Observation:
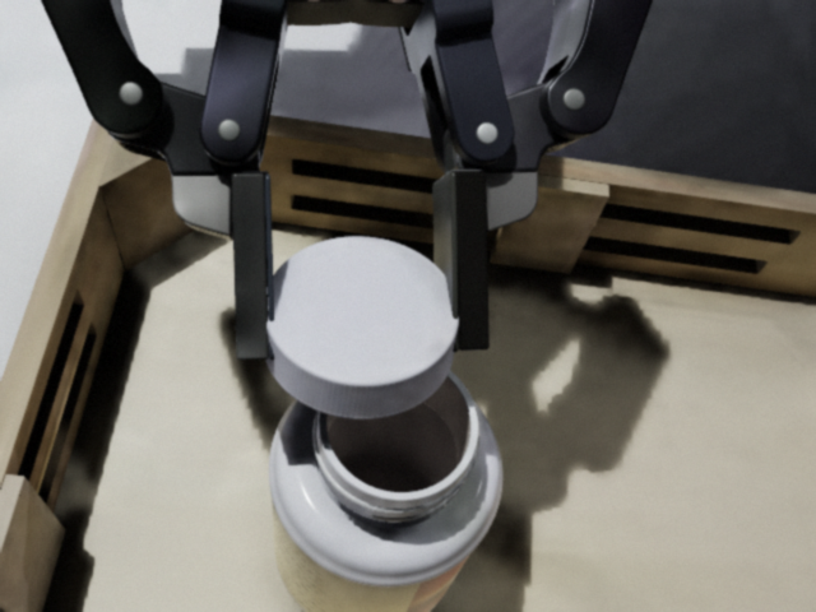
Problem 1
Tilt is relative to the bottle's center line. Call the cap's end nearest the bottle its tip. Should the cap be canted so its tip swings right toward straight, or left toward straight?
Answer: Left

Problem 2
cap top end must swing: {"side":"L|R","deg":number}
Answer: {"side":"R","deg":3}

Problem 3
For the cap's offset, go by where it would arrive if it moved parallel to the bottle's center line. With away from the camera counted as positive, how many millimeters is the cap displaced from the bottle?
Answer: 11.3 mm

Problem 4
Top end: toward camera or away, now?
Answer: away

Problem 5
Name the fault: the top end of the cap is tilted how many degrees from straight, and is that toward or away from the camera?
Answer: 10 degrees away from the camera

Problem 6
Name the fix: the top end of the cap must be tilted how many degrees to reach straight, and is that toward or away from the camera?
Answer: 10 degrees toward the camera

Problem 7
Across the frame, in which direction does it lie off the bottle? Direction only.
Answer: left
